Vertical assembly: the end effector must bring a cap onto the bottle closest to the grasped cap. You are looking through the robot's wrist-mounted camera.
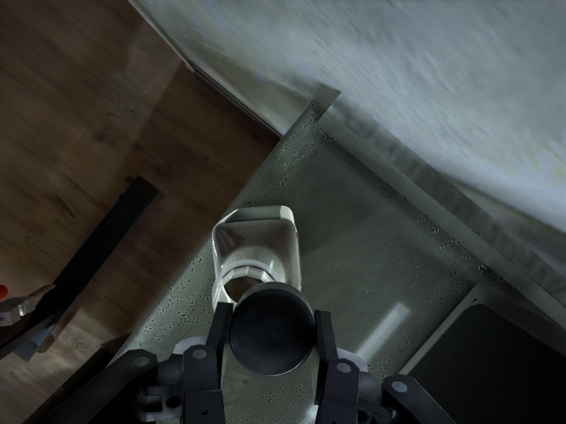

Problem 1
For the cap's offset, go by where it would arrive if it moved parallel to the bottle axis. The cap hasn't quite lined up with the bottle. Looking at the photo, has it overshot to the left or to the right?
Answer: It has overshot to the right.
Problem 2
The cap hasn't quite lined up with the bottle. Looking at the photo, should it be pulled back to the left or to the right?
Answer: It should be pulled back to the left.
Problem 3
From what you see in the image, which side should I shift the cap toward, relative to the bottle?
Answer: The left
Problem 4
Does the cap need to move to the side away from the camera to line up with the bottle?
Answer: No
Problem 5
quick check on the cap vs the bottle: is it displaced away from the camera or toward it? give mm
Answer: away from the camera, 1.1 mm
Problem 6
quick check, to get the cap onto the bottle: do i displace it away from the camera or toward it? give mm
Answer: toward the camera, 1.1 mm
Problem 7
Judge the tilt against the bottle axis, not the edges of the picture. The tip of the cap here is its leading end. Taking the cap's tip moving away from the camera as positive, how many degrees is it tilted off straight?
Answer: 5°
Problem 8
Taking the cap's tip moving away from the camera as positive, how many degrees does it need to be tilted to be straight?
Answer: -5°
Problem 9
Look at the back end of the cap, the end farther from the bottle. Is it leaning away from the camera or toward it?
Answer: Toward it
